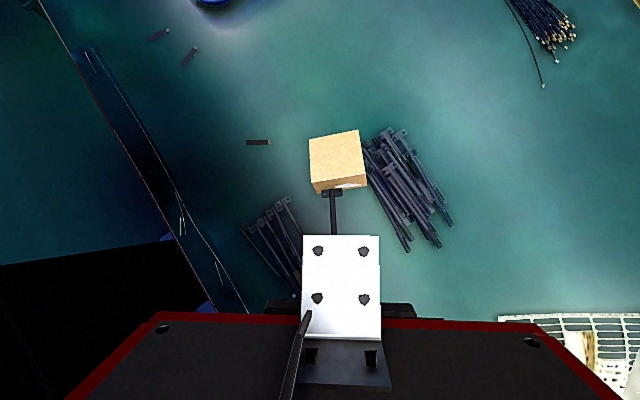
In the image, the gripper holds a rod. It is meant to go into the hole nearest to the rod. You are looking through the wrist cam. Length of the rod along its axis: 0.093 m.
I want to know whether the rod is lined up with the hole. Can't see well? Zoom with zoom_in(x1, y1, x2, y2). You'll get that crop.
zoom_in(280, 160, 380, 260)
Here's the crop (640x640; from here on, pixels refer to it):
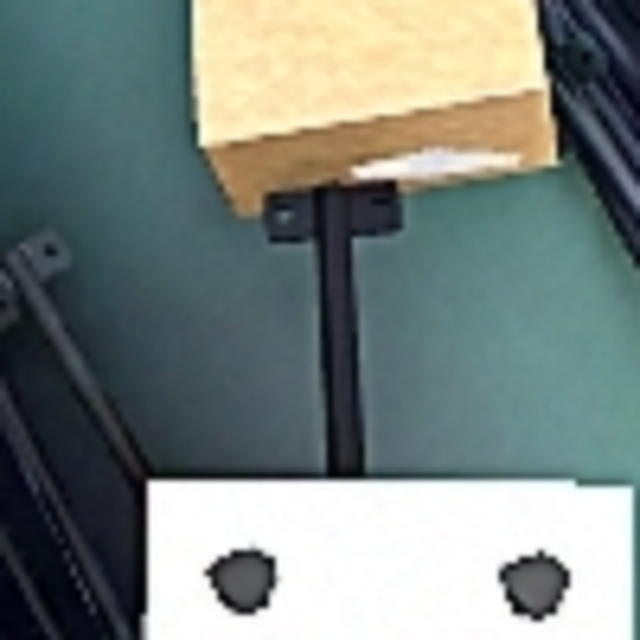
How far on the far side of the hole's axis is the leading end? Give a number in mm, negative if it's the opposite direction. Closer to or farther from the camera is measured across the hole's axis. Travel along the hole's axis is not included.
-2.6
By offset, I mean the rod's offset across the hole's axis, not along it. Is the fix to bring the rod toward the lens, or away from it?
Away from the lens, 2.6 mm.
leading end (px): (331, 186)
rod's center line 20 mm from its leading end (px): (338, 320)
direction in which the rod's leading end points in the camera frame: [-0.02, -0.88, 0.48]
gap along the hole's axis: 3.4 mm
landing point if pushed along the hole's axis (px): (329, 165)
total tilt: 2 degrees
